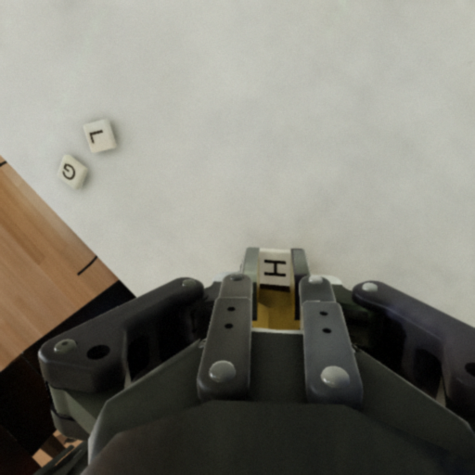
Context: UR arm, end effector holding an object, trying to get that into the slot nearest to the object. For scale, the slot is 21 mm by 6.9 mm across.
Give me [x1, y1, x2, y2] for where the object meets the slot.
[220, 220, 320, 320]
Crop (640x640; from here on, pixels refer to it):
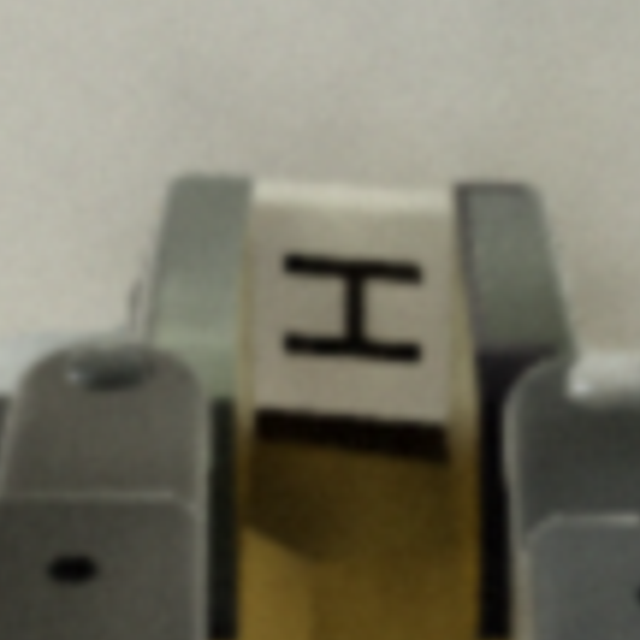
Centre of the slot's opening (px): (366, 429)
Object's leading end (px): (359, 406)
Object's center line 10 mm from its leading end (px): (360, 296)
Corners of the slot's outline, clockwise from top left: (251, 393), (502, 427), (490, 468), (231, 432)
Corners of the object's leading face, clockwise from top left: (252, 384), (476, 403), (471, 430), (241, 410)
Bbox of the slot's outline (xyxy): [231, 393, 502, 468]
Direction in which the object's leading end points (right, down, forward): [0.03, 0.94, 0.34]
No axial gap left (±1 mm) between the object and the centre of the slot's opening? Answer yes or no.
Yes
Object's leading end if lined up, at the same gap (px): (367, 424)
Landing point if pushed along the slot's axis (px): (359, 411)
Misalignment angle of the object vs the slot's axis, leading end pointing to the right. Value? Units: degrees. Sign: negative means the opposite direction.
1.2
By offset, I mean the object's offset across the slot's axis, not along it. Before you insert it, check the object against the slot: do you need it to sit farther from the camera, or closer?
Closer
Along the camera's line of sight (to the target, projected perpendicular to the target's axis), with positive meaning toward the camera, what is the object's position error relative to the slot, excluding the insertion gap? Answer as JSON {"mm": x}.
{"mm": -3.0}
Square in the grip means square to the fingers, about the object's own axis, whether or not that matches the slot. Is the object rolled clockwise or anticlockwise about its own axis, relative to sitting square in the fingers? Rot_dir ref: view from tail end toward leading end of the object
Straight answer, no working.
Clockwise
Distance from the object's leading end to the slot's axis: 3.0 mm
